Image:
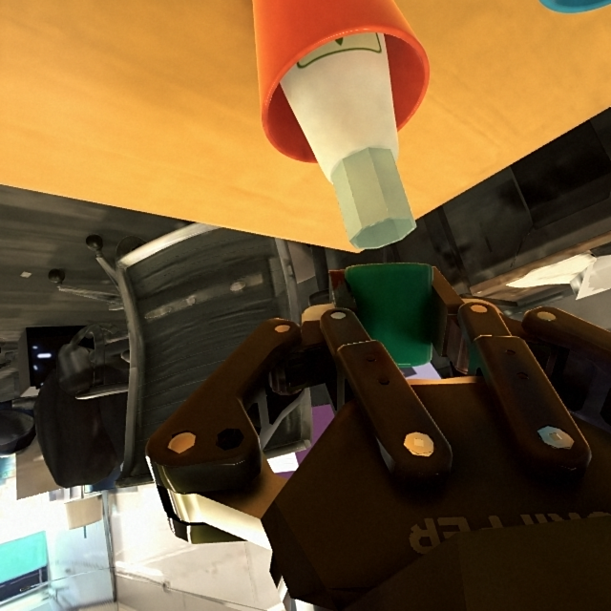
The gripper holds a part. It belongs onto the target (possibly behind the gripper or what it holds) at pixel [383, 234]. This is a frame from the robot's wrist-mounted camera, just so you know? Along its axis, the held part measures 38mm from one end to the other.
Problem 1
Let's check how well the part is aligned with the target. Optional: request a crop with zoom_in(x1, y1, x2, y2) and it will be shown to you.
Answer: zoom_in(270, 170, 460, 360)
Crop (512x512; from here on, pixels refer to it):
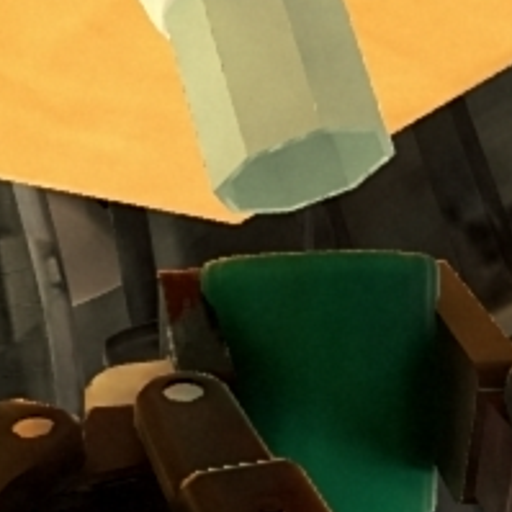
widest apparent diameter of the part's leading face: 238 px
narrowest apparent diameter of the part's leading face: 16 px
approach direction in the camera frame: [-0.22, -0.94, 0.27]
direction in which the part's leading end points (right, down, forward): [-0.02, -1.00, -0.03]
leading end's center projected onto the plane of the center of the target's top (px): (289, 169)
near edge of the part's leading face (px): (304, 250)

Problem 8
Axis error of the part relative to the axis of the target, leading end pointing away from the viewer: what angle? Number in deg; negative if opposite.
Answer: -14

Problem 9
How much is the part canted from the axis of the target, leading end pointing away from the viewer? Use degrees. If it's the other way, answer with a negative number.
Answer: -14
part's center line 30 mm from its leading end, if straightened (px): (376, 452)
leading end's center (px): (316, 259)
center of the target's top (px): (304, 173)

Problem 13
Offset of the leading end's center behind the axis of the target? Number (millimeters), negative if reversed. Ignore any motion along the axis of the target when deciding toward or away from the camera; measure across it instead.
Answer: -3.4

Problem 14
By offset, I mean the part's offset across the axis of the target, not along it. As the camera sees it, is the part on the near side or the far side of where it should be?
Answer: the near side
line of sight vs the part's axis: 86 degrees
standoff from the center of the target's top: 15.0 mm
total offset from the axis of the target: 3.9 mm
